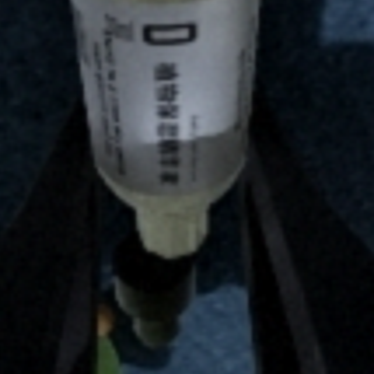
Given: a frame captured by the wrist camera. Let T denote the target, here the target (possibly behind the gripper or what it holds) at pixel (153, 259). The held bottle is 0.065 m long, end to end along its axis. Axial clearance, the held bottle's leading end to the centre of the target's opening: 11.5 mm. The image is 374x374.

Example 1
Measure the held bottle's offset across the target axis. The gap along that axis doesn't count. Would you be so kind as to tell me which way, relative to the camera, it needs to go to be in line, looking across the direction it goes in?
Away from the camera
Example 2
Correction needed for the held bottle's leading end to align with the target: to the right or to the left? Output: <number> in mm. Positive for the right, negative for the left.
-4.4
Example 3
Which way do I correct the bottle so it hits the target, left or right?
left
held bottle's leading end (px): (172, 232)
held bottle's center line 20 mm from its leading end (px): (170, 159)
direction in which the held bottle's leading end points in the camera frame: [0.03, 0.63, 0.78]
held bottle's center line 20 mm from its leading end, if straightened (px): (169, 159)
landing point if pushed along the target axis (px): (173, 266)
